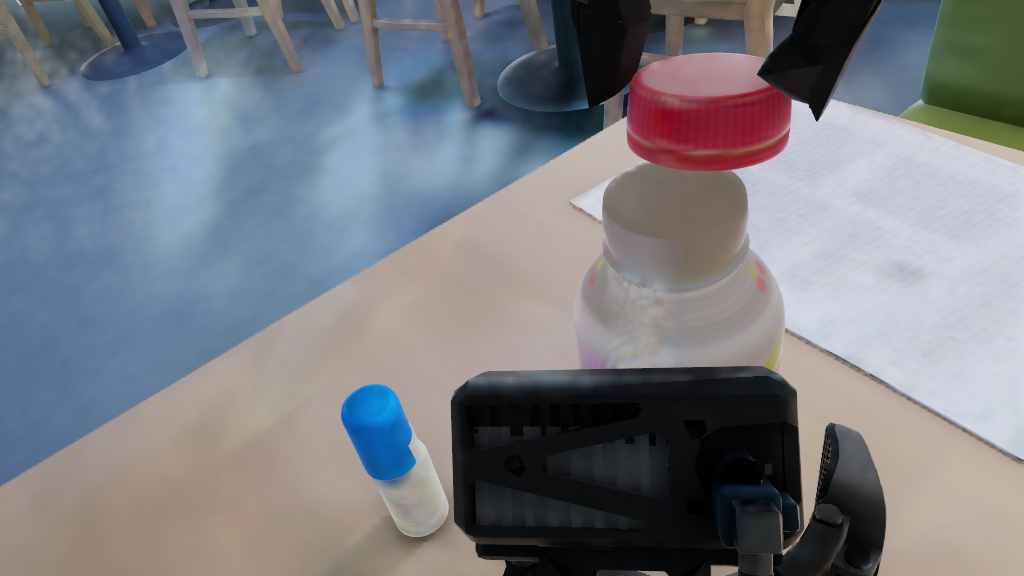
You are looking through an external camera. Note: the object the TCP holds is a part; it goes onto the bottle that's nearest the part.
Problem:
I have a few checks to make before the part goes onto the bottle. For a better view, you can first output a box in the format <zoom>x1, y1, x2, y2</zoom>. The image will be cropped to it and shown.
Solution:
<zoom>490, 0, 900, 410</zoom>
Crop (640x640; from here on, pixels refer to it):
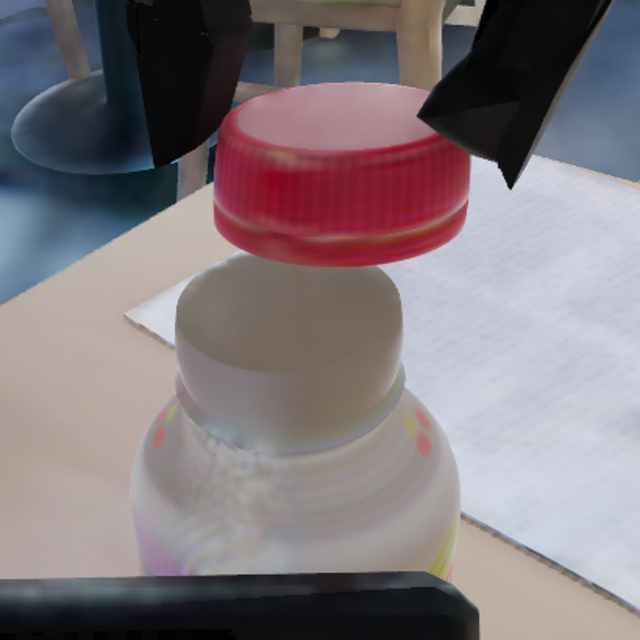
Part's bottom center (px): [336, 217]
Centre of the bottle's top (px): [285, 303]
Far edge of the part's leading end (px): [333, 173]
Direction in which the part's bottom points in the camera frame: [0.09, 0.83, 0.55]
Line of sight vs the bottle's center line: 55.0°
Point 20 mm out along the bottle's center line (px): [283, 199]
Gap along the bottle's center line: 8.9 mm
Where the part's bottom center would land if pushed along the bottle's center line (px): [336, 261]
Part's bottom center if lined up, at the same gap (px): [284, 259]
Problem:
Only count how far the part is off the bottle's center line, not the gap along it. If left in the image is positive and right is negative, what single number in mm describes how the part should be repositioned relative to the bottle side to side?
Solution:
+8.4 mm
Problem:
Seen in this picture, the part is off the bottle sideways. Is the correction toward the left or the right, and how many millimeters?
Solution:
Toward the left, 8.4 mm
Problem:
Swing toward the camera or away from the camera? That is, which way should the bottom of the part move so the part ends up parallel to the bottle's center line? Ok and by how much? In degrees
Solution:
Away, 8.5°
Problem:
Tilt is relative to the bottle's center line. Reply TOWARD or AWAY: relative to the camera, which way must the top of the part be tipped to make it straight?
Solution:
TOWARD
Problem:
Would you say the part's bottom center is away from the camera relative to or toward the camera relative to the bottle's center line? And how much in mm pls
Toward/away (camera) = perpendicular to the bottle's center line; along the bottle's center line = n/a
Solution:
Away, 12.3 mm
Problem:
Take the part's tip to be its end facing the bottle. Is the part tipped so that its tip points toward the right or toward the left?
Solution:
Its tip points toward the left.
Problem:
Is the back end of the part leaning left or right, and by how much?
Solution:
Right, 2.4°
